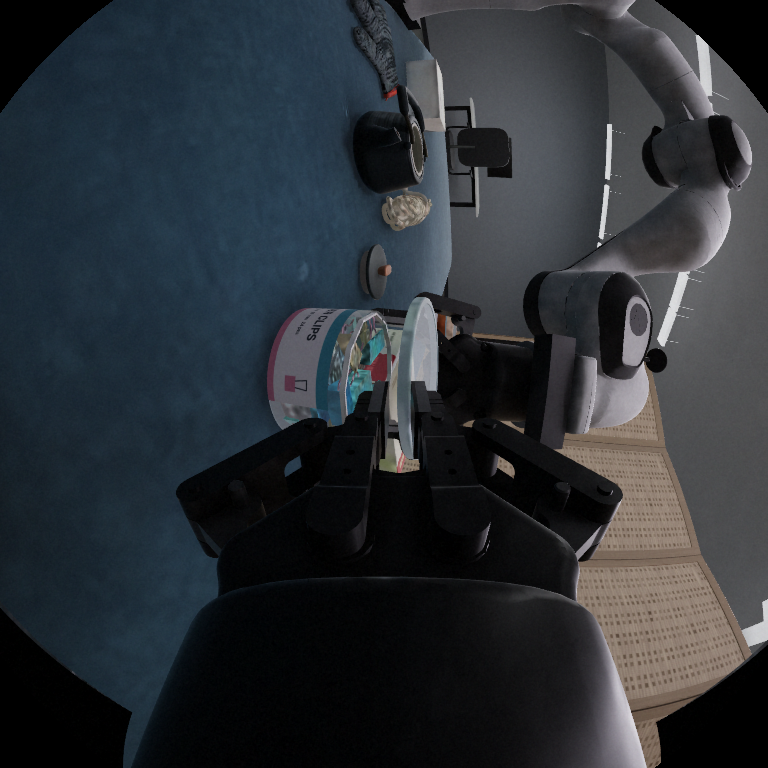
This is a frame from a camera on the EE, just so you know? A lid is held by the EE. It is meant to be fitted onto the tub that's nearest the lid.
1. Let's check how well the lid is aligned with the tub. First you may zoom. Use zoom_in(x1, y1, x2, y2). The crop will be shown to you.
zoom_in(230, 220, 550, 540)
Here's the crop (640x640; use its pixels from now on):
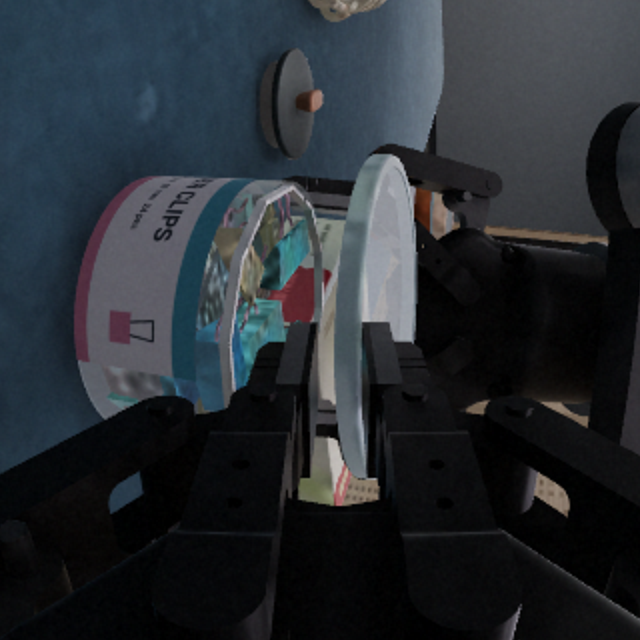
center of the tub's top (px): [286, 322]
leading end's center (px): [375, 316]
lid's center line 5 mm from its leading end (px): [391, 317]
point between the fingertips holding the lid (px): [340, 370]
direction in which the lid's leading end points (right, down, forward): [-0.95, -0.05, 0.30]
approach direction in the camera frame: [-0.95, -0.10, 0.29]
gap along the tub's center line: 3.4 cm
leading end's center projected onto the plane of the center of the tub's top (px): [276, 306]

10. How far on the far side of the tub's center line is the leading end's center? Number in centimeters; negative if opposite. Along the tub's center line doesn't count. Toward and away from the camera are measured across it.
-1.1

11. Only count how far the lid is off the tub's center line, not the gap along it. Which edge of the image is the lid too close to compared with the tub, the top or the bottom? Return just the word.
top

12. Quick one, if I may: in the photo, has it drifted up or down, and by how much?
Up, 5 mm
